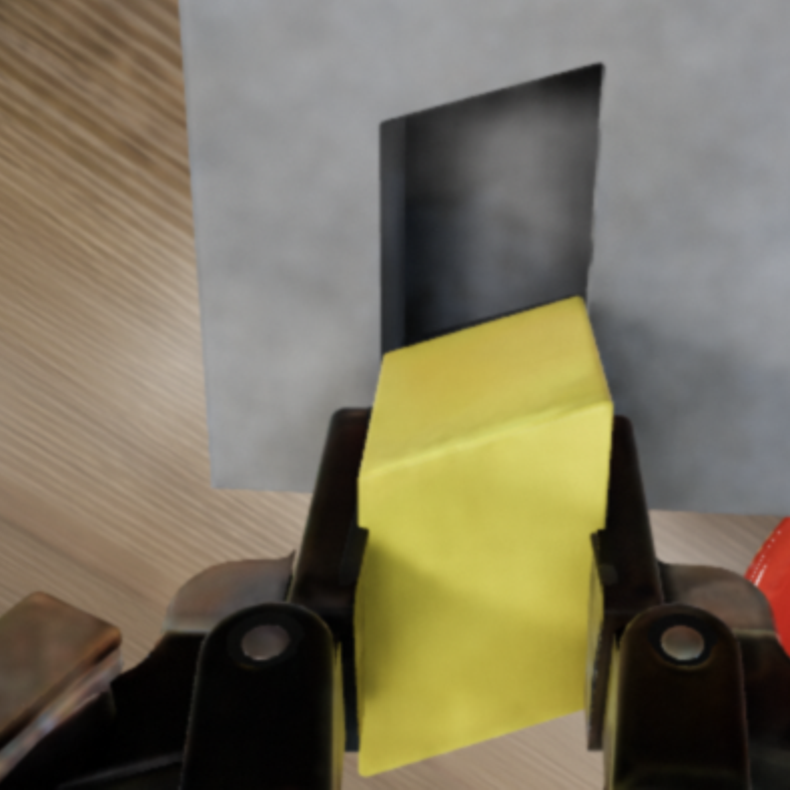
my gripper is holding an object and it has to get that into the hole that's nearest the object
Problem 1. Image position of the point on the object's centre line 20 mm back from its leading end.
(477, 523)
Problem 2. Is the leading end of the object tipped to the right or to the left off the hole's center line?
left
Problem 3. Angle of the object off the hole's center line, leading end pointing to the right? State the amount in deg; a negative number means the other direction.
-4
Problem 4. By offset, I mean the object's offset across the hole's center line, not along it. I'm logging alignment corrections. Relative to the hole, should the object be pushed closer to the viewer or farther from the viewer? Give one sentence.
It should be pushed closer to the viewer.
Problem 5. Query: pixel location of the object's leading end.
(479, 454)
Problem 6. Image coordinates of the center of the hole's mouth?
(487, 241)
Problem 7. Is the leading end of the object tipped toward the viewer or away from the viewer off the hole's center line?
away
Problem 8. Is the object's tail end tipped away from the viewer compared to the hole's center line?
no
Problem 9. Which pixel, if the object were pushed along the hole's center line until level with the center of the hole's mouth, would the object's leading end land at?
(481, 443)
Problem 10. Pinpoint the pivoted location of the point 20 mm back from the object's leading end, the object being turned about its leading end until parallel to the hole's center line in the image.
(465, 533)
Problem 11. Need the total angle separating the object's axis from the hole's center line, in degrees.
6
